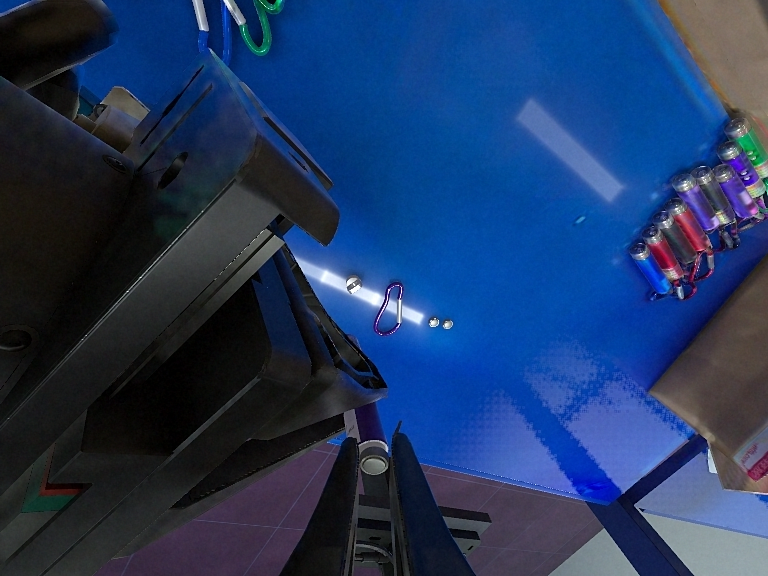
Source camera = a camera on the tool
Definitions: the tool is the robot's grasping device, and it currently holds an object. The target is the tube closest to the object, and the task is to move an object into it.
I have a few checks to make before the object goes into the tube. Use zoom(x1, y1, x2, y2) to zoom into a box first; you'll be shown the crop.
zoom(330, 380, 430, 480)
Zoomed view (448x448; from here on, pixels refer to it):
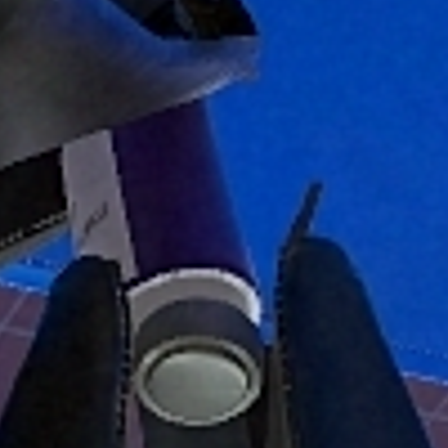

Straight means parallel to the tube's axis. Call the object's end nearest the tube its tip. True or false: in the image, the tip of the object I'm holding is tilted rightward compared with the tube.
True

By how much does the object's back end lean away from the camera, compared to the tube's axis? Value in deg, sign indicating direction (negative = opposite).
-5

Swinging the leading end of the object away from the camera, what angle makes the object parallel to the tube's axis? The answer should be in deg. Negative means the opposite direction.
-5

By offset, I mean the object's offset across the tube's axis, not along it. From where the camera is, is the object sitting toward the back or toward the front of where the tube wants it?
front

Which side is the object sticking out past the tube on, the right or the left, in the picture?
right

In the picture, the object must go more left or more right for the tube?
More left
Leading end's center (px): (198, 341)
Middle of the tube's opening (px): (178, 327)
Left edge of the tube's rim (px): (105, 347)
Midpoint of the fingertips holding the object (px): (202, 308)
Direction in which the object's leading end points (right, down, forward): [-0.01, -0.39, 0.92]
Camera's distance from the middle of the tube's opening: 11.9 cm
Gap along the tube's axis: 6 mm
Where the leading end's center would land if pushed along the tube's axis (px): (182, 267)
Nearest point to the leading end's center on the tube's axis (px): (193, 401)
